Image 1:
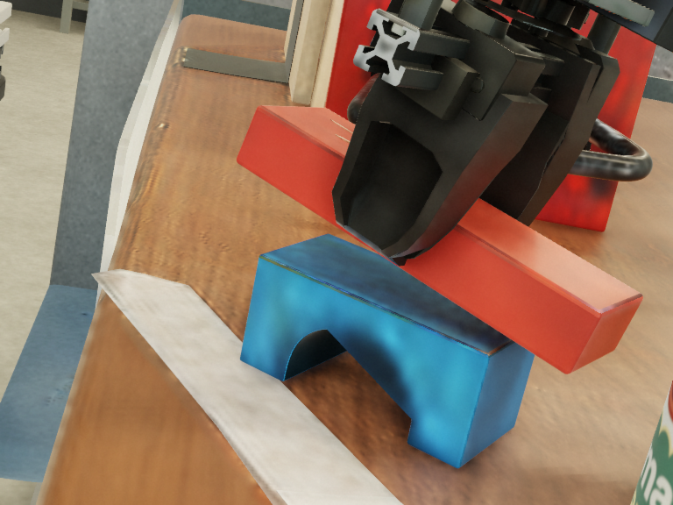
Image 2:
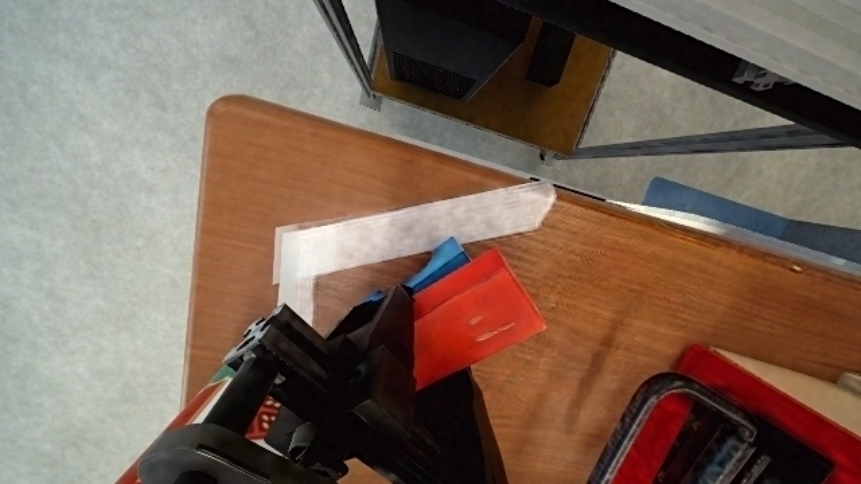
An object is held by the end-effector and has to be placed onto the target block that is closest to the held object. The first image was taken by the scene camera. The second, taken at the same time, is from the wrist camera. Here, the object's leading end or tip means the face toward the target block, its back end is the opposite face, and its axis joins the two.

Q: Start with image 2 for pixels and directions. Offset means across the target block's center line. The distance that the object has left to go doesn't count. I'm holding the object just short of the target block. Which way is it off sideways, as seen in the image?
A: Left.
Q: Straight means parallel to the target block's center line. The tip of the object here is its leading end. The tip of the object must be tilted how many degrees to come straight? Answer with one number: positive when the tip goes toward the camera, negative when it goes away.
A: -10°
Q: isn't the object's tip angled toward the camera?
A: yes
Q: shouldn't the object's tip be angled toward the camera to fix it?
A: no
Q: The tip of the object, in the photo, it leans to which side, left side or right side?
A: right
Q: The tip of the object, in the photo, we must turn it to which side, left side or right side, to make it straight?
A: left
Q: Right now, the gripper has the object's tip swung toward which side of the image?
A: Right
